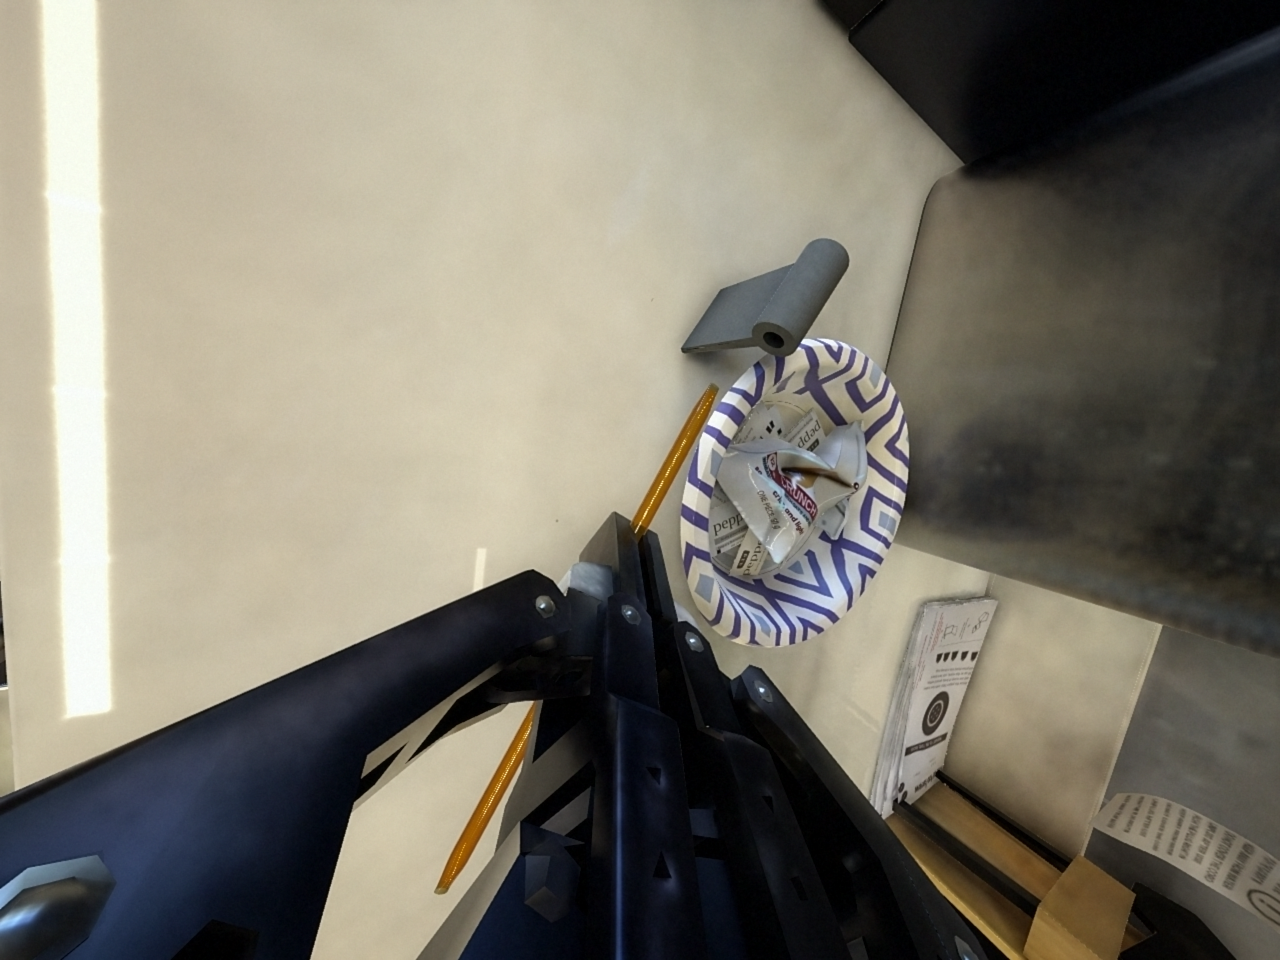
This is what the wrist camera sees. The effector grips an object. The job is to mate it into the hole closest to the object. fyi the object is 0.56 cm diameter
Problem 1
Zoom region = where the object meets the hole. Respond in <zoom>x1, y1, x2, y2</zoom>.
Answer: <zoom>600, 240, 840, 480</zoom>
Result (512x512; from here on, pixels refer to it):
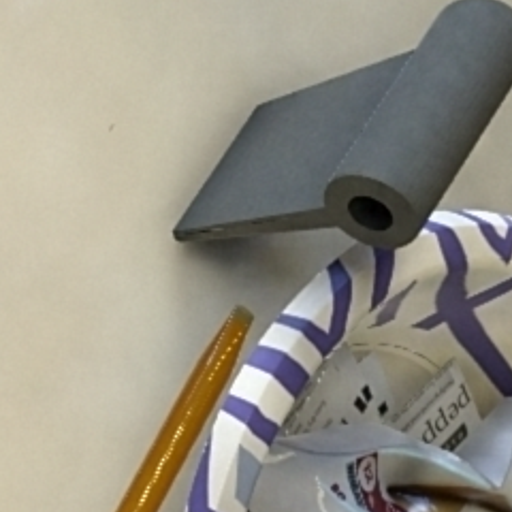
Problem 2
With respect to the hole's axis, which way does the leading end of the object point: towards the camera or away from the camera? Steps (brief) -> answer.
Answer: If it were straight, the object would be seen about 65° from end-on
It's seen about 68° from end-on
Its back end leans 68 - 65 = 3° away from the camera, so its leading end points towards the camera
Answer: towards
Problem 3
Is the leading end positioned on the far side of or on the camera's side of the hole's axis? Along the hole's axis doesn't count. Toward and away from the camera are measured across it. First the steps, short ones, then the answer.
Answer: Leading end at (245, 310), hole at (370, 213)
Gap along the axis ≈ 27.4 mm
Pushed straight in, it lands at (338, 168)
Its miss has a component of 23.0 px towards the camera
Scale that way ≈ 4.06 px/mm
Offset = 23.0 / 4.06 = 5.7 mm
Answer: camera's side
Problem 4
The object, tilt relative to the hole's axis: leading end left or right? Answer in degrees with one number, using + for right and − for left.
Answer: -4
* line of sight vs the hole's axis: 56°
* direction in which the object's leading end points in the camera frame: [0.48, -0.87, 0.07]
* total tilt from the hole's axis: 5°
